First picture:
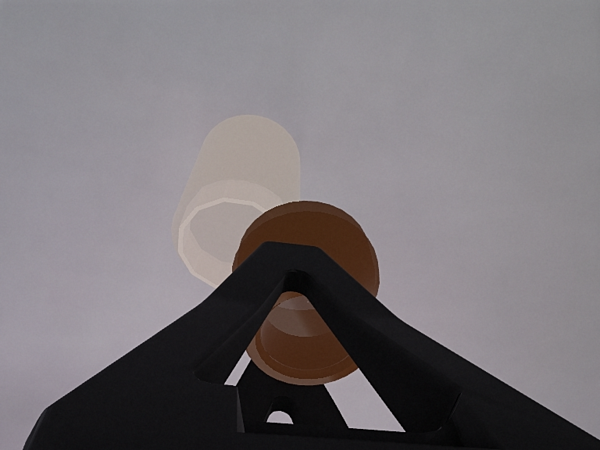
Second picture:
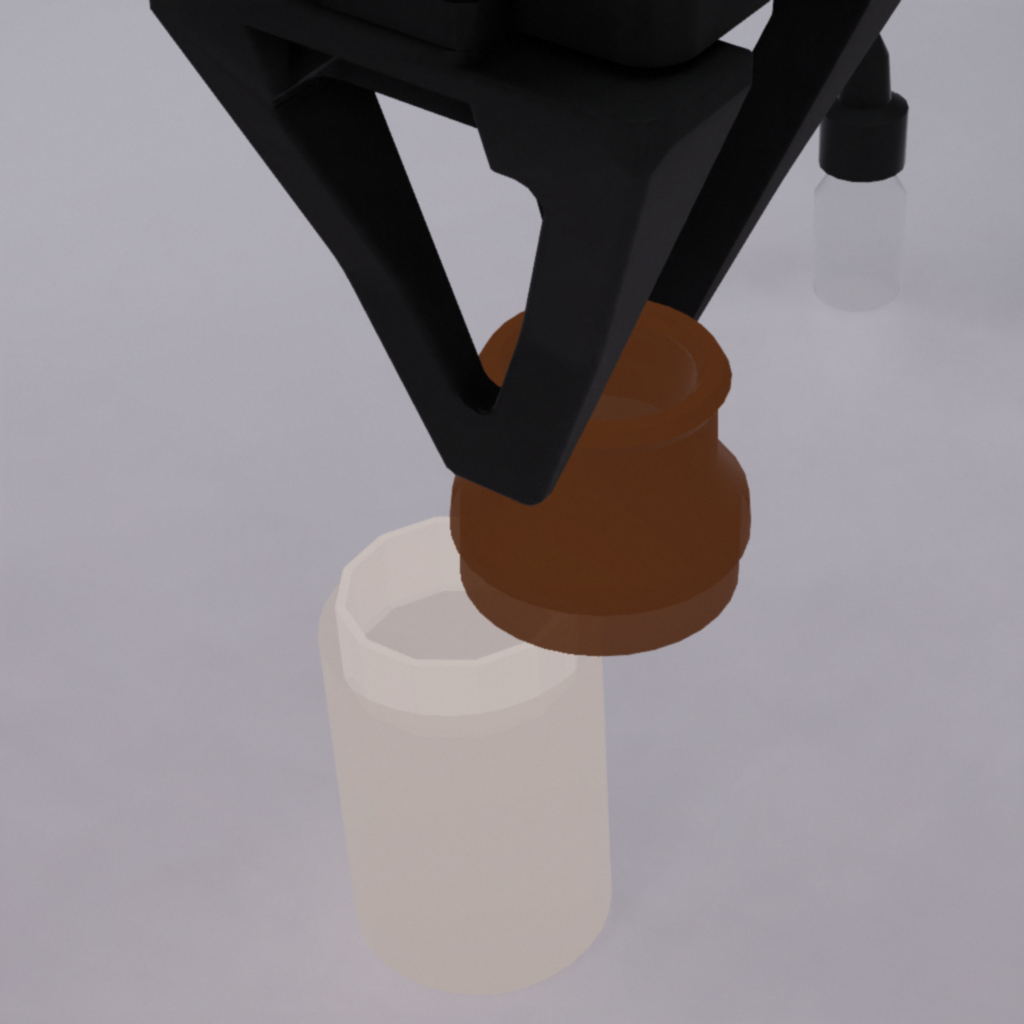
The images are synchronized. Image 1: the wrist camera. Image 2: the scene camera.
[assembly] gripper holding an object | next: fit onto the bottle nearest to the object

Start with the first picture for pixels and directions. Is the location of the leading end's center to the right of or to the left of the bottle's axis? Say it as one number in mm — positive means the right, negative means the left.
21.4
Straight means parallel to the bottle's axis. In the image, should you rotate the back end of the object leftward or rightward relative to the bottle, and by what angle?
Leftward, 3°
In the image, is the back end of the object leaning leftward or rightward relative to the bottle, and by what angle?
Rightward, 3°
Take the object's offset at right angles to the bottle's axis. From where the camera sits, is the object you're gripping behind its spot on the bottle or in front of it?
In front
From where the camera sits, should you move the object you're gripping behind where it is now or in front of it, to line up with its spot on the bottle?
Behind
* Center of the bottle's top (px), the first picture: (233, 247)
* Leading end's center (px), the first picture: (304, 258)
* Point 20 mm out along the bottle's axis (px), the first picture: (225, 287)
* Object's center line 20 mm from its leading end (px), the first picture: (308, 302)
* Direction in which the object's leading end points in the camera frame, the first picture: [-0.05, -0.51, 0.86]
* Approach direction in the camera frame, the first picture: [0.00, -0.52, 0.86]
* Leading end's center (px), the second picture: (599, 563)
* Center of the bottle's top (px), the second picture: (456, 588)
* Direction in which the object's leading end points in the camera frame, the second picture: [0.01, 0.79, 0.61]
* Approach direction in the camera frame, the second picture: [0.05, 0.80, 0.60]
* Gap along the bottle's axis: 9.3 mm
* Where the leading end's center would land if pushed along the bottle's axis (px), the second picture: (601, 615)
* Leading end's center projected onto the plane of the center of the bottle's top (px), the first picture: (303, 241)
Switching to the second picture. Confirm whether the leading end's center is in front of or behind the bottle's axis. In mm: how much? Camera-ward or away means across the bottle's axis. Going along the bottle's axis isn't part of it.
8.0 mm in front
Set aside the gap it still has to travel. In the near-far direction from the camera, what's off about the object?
It's too near the camera.
